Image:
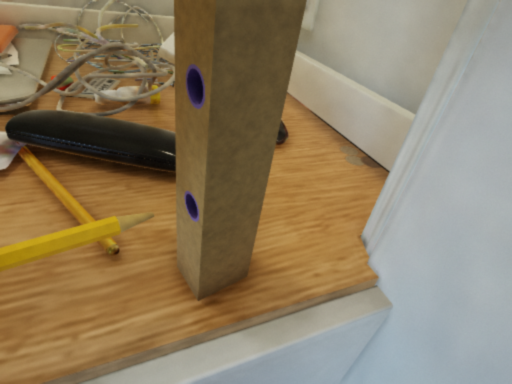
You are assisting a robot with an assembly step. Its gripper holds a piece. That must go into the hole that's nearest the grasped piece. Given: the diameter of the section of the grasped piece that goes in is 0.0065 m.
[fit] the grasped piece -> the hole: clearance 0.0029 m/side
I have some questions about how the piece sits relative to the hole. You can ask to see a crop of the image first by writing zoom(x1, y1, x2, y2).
zoom(70, 120, 240, 290)
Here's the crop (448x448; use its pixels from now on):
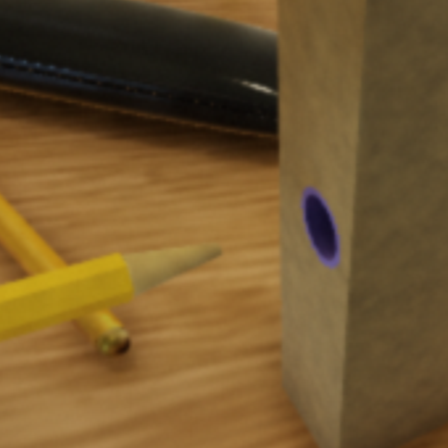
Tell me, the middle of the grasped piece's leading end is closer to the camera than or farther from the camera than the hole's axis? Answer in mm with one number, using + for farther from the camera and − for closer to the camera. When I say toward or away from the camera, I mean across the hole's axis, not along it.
-1.9
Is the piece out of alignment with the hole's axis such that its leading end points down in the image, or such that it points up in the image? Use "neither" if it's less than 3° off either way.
neither
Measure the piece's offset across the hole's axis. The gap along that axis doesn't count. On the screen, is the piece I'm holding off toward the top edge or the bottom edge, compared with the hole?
top
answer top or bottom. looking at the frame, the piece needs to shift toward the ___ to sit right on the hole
bottom
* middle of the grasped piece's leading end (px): (219, 248)
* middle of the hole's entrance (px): (320, 227)
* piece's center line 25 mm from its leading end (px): (51, 298)
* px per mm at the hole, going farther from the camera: 2.0
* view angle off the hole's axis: 69.7°
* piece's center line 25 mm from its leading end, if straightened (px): (52, 300)
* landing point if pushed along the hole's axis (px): (321, 217)
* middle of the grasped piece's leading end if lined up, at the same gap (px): (220, 259)
